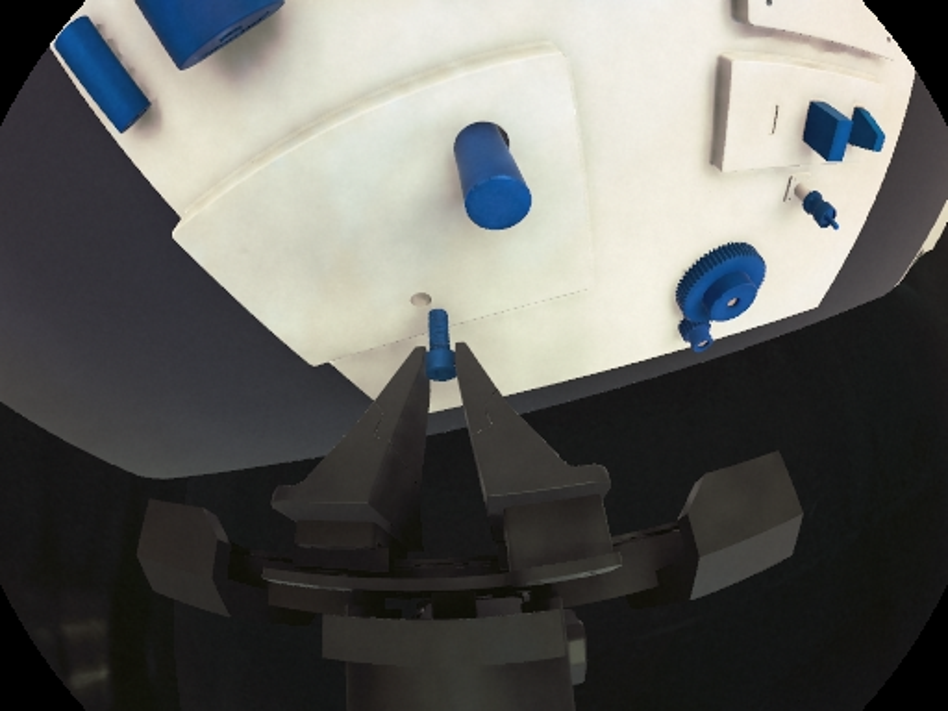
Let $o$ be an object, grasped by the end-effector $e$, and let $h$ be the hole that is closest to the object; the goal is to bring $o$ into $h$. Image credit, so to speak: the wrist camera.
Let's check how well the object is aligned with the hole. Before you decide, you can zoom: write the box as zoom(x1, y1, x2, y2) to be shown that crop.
zoom(350, 260, 540, 450)
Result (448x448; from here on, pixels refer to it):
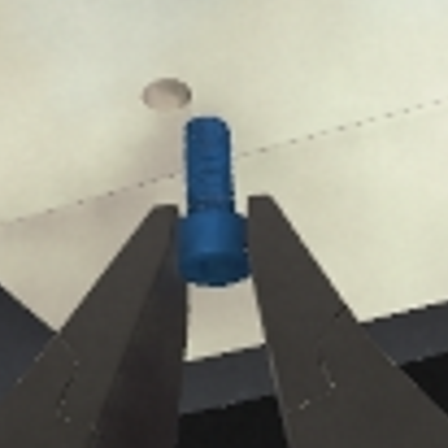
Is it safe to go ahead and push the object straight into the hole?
No. Tilt the object's rear end 3.3° closer to the camera, pivoting on its leading end. Move the object 7.0 mm left and 2.4 mm farther from the camera. Then slide it straight in.
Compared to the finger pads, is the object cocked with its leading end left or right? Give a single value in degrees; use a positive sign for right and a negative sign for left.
-1.6
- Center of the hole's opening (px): (166, 96)
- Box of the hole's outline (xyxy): [142, 79, 190, 113]
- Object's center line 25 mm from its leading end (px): (216, 254)
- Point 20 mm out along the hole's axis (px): (169, 183)
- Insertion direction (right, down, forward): [-0.11, -0.83, 0.55]
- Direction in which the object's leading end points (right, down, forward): [-0.11, -0.86, 0.50]
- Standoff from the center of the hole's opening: 10.3 mm
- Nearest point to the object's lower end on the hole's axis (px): (167, 139)
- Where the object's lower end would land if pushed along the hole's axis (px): (204, 85)
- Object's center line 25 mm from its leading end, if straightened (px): (216, 249)
